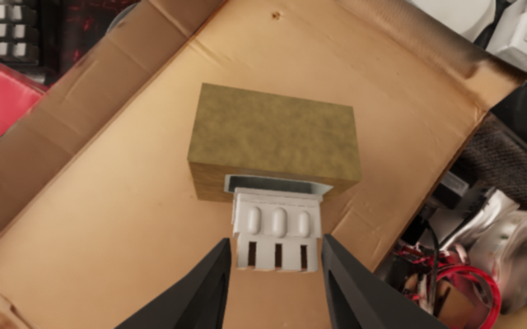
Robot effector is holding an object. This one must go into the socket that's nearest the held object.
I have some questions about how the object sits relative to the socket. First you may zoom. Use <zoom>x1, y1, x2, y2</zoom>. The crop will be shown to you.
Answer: <zoom>180, 120, 350, 290</zoom>
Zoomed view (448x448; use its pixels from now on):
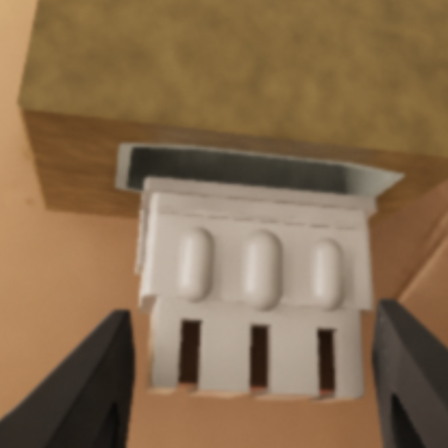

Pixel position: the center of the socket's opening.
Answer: (251, 181)

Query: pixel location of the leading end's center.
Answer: (252, 204)

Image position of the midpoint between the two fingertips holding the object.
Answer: (252, 331)

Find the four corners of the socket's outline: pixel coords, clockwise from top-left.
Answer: (132, 142), (397, 171), (344, 212), (125, 191)

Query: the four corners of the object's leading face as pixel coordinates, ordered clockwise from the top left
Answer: (145, 175), (378, 196), (341, 228), (139, 211)

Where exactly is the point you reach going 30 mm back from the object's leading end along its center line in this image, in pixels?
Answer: (249, 367)

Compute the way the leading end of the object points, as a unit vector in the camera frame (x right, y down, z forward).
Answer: [0.04, -0.89, 0.45]

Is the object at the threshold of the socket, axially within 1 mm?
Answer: Yes

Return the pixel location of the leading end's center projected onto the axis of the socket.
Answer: (251, 185)

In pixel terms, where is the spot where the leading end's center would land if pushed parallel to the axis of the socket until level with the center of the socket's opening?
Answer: (252, 201)

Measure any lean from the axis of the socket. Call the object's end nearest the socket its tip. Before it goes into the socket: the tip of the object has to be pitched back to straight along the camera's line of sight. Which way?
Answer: Toward the lens

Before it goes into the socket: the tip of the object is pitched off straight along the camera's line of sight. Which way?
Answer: Away from the lens

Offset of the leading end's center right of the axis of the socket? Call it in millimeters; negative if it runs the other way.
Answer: +0.3

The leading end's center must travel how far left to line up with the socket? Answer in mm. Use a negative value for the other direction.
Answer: +0.3

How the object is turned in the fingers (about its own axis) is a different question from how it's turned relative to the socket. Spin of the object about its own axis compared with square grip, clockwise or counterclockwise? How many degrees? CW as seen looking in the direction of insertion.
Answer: Clockwise, 12°

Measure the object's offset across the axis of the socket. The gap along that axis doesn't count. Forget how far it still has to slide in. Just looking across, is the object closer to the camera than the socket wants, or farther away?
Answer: farther away

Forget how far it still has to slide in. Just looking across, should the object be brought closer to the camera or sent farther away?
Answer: closer
